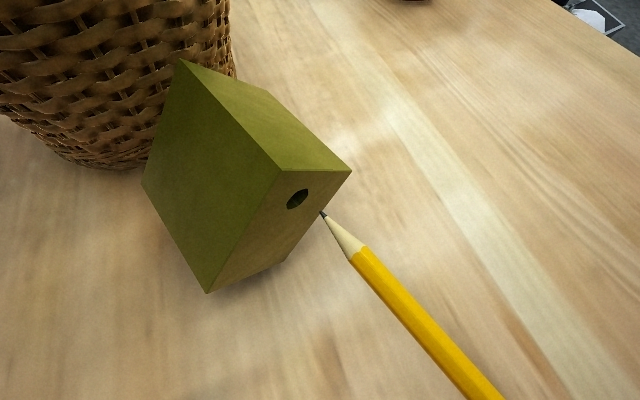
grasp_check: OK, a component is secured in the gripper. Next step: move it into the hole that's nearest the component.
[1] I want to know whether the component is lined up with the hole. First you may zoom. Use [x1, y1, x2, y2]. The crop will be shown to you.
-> [280, 160, 400, 280]
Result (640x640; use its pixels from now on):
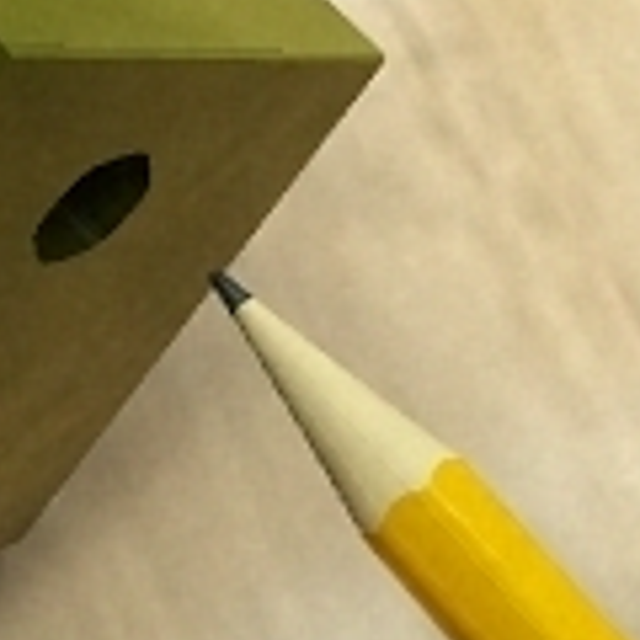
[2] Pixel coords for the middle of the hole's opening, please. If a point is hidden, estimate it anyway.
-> (94, 209)
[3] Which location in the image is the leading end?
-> (210, 270)
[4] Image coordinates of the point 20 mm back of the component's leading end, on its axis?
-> (431, 521)
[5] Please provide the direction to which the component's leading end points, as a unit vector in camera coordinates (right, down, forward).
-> [-0.64, -0.71, 0.30]
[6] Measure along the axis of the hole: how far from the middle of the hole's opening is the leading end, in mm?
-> 6.2 mm
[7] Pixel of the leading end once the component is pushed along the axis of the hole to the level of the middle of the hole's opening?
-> (148, 202)
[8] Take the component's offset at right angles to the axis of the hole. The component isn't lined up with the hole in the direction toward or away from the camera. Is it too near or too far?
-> Too far
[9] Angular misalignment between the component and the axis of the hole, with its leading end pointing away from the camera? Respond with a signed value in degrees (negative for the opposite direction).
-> -4
